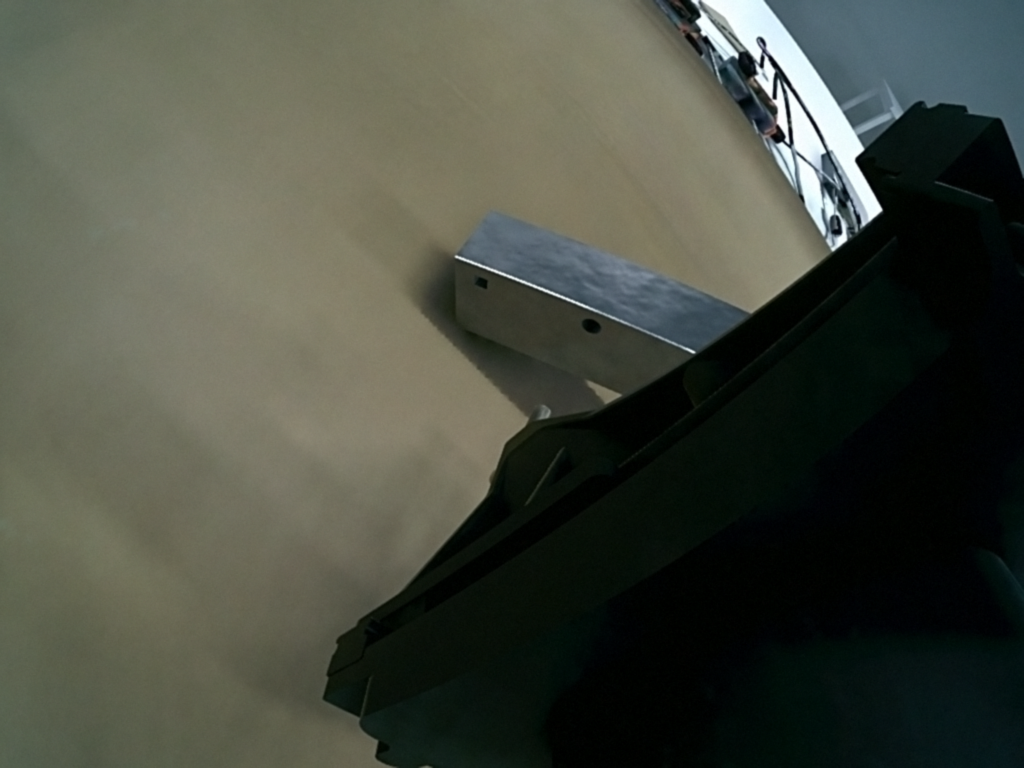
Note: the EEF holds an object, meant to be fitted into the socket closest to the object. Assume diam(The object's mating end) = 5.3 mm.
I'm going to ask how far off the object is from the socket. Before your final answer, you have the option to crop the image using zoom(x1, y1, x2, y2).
zoom(490, 290, 650, 450)
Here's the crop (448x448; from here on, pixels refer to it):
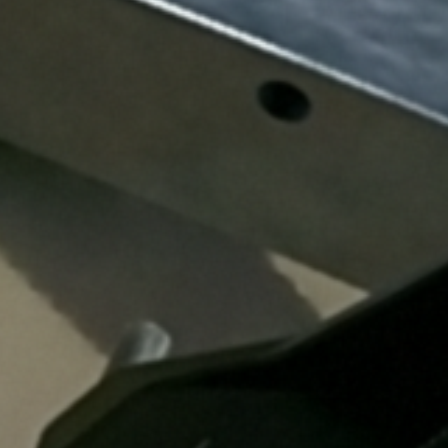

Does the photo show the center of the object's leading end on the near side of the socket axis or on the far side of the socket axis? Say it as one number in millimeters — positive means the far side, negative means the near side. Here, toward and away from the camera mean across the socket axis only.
+6

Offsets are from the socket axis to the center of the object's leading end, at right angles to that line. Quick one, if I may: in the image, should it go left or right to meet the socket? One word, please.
right

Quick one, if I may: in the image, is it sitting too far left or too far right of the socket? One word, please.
left

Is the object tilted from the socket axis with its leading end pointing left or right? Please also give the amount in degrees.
Right, 1 deg

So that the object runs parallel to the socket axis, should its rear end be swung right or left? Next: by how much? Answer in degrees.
Right, 1 deg
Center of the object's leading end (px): (151, 332)
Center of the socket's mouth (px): (283, 101)
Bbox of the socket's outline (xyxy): [256, 80, 311, 122]
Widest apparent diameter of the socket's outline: 60 px
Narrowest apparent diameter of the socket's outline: 37 px
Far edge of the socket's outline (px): (276, 118)
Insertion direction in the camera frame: [0.41, -0.77, 0.50]
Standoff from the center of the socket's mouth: 32 mm
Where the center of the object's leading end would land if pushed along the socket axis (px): (252, 120)
